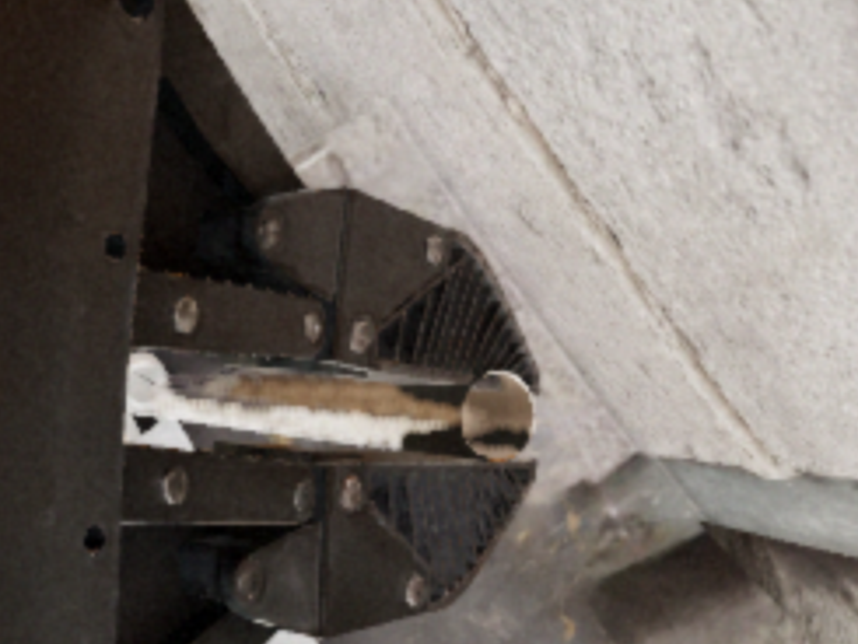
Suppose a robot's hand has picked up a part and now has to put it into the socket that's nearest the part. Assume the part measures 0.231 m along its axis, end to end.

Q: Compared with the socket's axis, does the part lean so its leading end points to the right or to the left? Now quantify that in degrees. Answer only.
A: 11° left
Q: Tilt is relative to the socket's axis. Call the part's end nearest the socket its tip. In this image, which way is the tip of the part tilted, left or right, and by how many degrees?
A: Left, 11 degrees
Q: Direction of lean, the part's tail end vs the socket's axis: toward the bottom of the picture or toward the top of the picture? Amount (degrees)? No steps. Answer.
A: 4° up
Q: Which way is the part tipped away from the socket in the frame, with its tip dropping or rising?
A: dropping
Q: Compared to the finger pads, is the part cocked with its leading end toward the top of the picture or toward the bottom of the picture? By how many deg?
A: 0°
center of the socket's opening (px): (145, 388)
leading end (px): (168, 396)
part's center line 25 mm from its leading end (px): (185, 397)
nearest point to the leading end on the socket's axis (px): (146, 390)
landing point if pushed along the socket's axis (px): (167, 394)
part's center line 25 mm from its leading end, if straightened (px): (172, 402)
